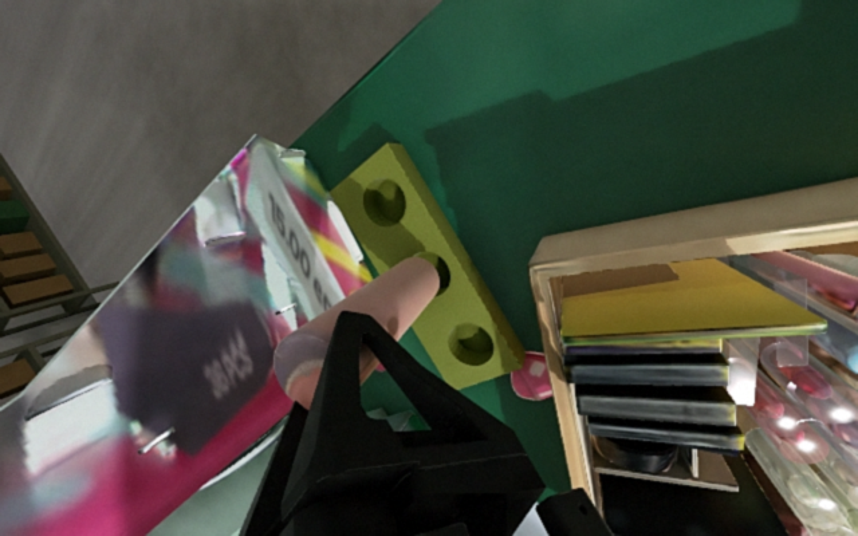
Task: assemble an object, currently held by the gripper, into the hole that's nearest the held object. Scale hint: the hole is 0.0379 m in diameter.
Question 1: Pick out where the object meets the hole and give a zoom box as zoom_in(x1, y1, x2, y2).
zoom_in(310, 220, 460, 370)
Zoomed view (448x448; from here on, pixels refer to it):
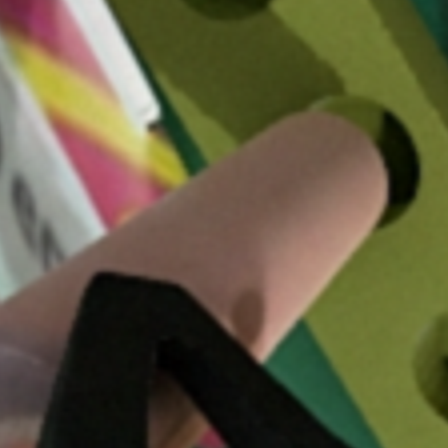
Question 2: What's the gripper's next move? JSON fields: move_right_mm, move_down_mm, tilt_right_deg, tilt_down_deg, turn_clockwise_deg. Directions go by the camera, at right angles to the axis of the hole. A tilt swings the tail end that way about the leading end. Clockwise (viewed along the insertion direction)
{"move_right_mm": 1.4, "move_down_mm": 1.5, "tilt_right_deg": -5, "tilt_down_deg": 2, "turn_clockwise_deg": 0}
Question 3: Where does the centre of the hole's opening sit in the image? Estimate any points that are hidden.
(352, 164)
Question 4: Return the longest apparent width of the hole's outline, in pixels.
143 px
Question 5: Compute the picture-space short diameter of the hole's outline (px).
125 px
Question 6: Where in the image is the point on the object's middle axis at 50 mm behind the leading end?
(240, 250)
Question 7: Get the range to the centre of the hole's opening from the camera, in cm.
26.4 cm
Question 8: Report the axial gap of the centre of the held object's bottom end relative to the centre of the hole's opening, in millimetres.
17.9 mm
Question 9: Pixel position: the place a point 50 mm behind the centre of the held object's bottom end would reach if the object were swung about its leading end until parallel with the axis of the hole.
(222, 254)
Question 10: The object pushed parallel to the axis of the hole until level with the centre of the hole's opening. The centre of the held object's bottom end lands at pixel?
(347, 158)
